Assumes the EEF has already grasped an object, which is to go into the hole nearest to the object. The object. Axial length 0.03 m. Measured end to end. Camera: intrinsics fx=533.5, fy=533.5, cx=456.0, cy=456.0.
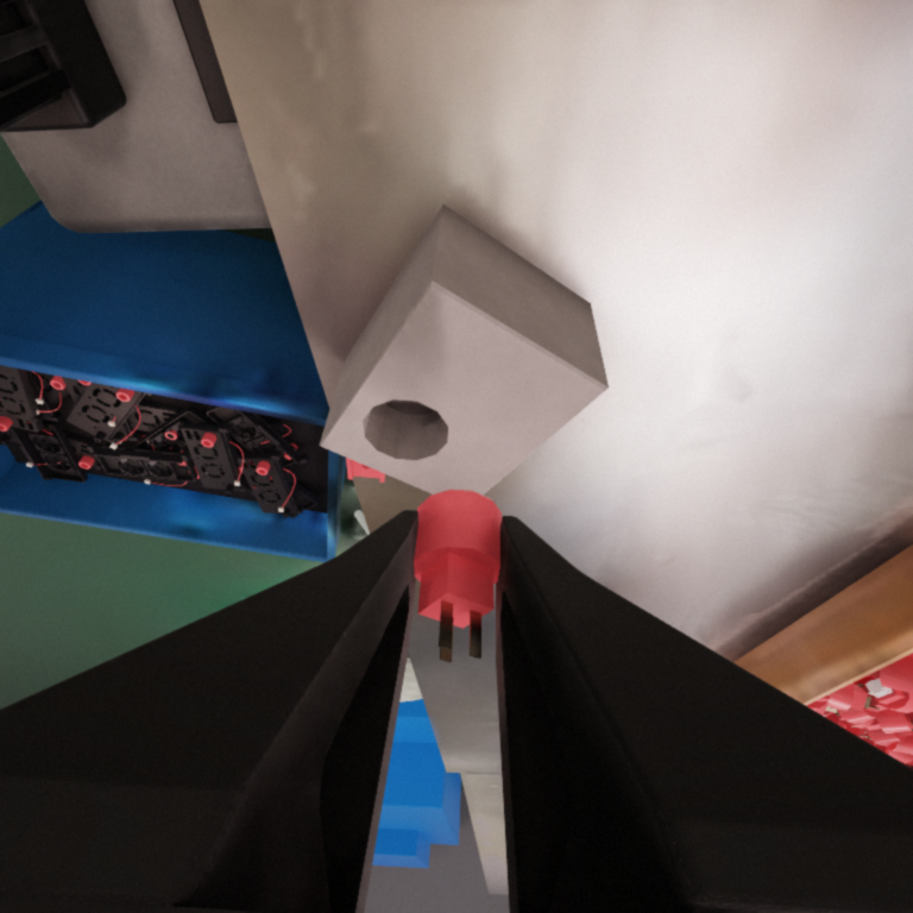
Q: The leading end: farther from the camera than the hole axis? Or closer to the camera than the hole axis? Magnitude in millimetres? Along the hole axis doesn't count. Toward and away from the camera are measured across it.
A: 9.1 mm closer
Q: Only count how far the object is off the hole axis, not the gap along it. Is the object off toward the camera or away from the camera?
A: toward the camera
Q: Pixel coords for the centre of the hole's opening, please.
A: [405, 431]
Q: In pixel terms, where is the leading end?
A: [459, 513]
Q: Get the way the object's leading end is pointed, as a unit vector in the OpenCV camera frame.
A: [0.03, -0.74, 0.67]
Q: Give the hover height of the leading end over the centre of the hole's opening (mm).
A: 30.0
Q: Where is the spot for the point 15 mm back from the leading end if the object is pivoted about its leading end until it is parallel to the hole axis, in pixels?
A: [455, 579]
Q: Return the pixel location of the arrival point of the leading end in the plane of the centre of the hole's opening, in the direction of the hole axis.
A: [464, 412]
